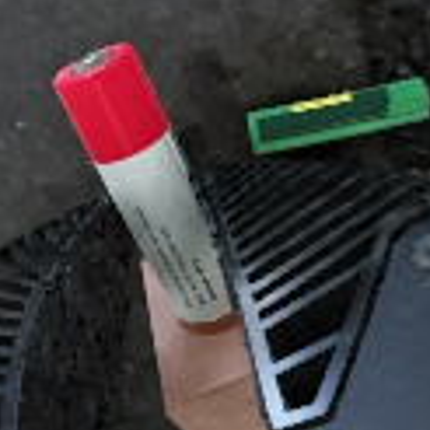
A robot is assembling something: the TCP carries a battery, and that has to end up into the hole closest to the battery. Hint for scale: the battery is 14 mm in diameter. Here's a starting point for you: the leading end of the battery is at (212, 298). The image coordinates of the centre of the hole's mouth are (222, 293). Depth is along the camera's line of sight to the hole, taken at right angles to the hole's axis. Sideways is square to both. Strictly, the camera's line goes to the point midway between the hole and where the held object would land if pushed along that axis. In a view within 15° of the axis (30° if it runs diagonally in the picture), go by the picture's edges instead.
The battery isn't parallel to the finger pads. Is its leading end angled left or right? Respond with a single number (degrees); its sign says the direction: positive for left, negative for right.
-4

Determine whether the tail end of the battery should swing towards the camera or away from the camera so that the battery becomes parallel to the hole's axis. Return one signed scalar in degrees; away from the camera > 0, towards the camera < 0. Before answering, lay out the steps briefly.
If it were straight, the battery would be seen about 49° from end-on
It's seen about 57° from end-on
Its tail end leans 57 - 49 = 8° away from the camera, so its leading end points towards the camera
Answer: -8

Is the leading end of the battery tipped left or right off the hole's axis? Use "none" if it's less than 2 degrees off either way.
Left
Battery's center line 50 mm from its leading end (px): (89, 58)
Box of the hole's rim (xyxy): [174, 253, 270, 335]
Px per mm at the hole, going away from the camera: 3.5
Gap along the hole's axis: 1.6 mm
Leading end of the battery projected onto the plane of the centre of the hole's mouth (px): (216, 303)
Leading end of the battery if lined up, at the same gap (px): (218, 288)
